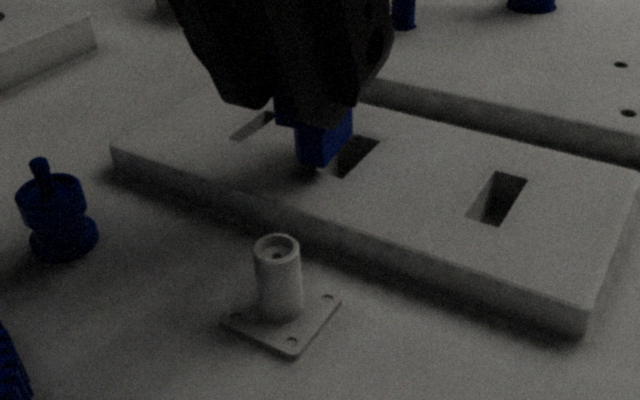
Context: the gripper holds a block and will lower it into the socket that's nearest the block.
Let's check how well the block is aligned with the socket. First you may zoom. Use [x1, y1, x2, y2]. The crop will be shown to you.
[270, 30, 480, 240]
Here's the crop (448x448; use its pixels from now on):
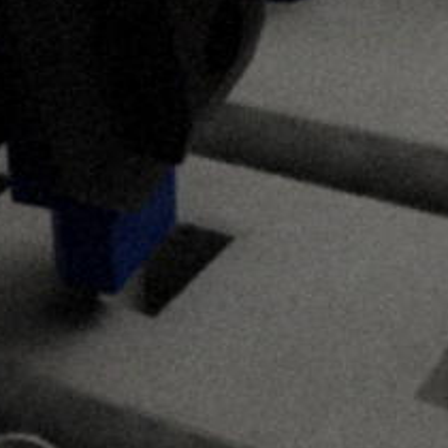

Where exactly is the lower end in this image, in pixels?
[113, 250]

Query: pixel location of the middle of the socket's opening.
[157, 263]

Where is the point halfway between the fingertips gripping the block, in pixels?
[50, 64]

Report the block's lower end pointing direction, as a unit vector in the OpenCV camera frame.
[0.05, 0.81, 0.58]

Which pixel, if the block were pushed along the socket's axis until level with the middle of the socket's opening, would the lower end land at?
[114, 277]

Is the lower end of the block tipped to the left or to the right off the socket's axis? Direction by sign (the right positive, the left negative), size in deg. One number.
0.7

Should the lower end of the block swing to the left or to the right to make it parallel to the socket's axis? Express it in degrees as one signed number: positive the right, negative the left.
-0.7

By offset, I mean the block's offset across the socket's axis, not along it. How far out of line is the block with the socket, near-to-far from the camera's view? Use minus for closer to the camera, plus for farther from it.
-2.6 mm

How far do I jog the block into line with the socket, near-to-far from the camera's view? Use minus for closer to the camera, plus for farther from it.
+2.6 mm

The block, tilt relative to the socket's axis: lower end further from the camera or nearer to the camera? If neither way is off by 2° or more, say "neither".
neither
